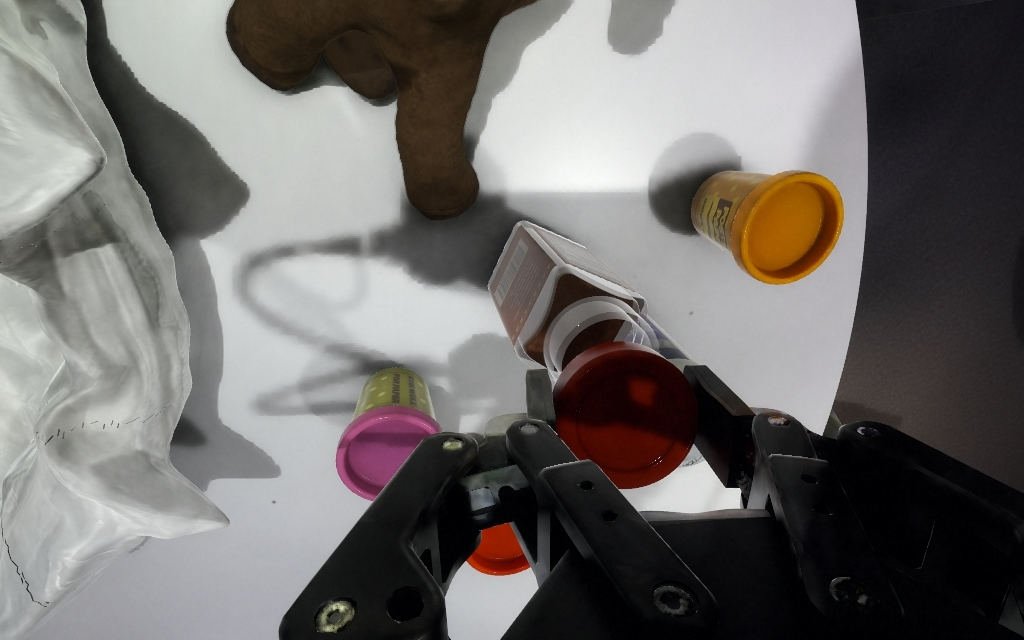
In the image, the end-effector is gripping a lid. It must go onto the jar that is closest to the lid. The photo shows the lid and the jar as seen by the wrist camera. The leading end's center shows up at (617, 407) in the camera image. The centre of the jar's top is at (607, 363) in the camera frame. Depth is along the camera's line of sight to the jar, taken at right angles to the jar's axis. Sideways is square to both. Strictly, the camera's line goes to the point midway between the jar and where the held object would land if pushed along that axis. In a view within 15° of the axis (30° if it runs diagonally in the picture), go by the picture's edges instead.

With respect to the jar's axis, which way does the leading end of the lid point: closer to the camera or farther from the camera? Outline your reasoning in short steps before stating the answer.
If it were straight, the lid would be seen about 40° from end-on
It's seen about 22° from end-on
Its rear end leans 40 - 22 = 18° closer to the camera, so its leading end points farther from the camera
Answer: Farther
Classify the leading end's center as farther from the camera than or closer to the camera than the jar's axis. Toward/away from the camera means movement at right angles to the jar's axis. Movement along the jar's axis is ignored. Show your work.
Leading end at (617, 407), jar at (607, 363)
Gap along the axis ≈ 14.3 mm
Pushed straight on, it lands at (602, 385)
Its miss has a component of 15.2 px farther from the camera
Scale that way ≈ 2.34 px/mm
Offset = 15.2 / 2.34 = 6.5 mm
Answer: Farther
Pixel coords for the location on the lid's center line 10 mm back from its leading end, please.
(624, 417)
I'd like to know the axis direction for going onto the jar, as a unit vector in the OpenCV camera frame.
[-0.19, -0.40, 0.90]
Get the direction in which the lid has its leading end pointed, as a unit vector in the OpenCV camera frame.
[-0.01, -0.14, 0.99]
